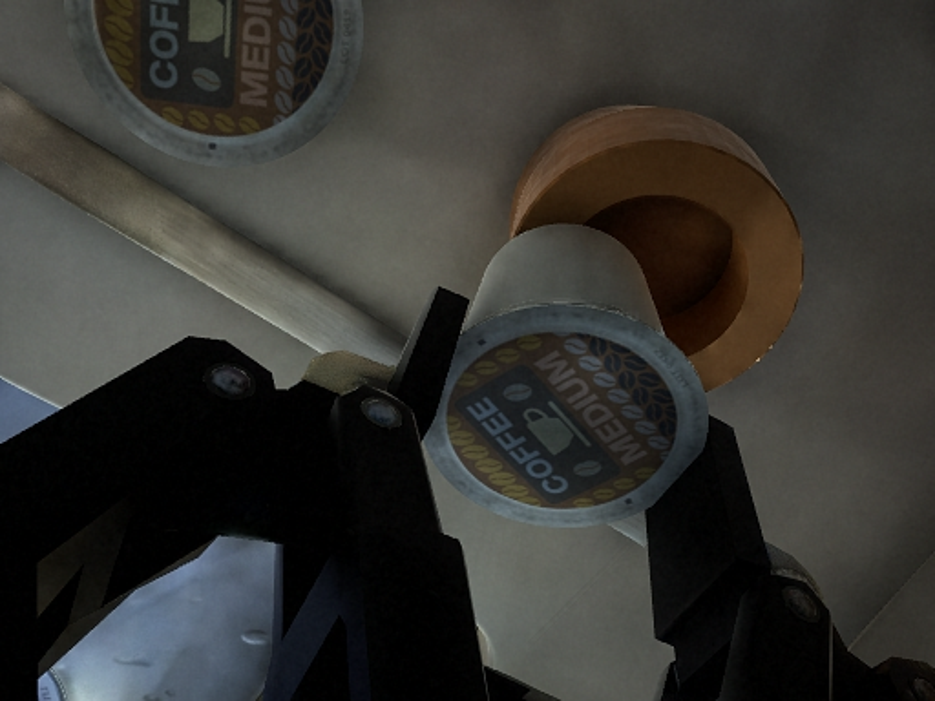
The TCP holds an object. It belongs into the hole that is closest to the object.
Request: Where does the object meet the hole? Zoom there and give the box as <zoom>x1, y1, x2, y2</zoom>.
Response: <zoom>260, 20, 810, 570</zoom>
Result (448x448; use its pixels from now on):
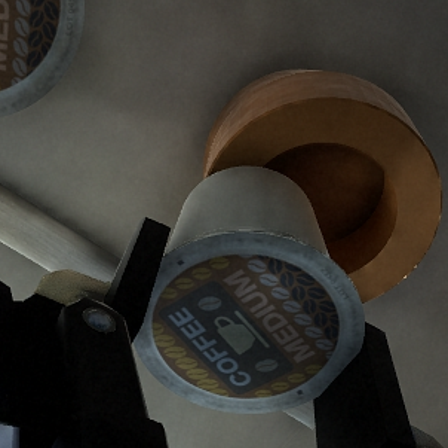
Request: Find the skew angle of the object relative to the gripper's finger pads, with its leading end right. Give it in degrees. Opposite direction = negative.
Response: -3
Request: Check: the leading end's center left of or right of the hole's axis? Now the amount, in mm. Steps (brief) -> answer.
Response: Leading end at [246, 225], hole at [317, 215]
Gap along the axis ≈ 1.3 mm
Pushed straight in, it lands at [246, 223]
Its miss has a component of 71.5 px left
Scale that way ≈ 3.73 px/mm
Offset = 71.5 / 3.73 = 19.2 mm
=> Left, 19.2 mm
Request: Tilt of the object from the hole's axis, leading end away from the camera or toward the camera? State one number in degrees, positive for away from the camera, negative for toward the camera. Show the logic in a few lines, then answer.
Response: Leading end at [246, 225]
30 mm back along its center line: [245, 291]
If it were straight, that would be at [244, 284]
The difference has a component of 6.8 px away from the camera
At about 3.61 px/mm, that's 6.8 / 3.61 = 1.9 mm
Its back end leans asin(1.9 / 30) = 4° that way, so its leading end points toward the camera
=> -4
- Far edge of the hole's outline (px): [319, 280]
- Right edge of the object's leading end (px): [315, 220]
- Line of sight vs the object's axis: 31°
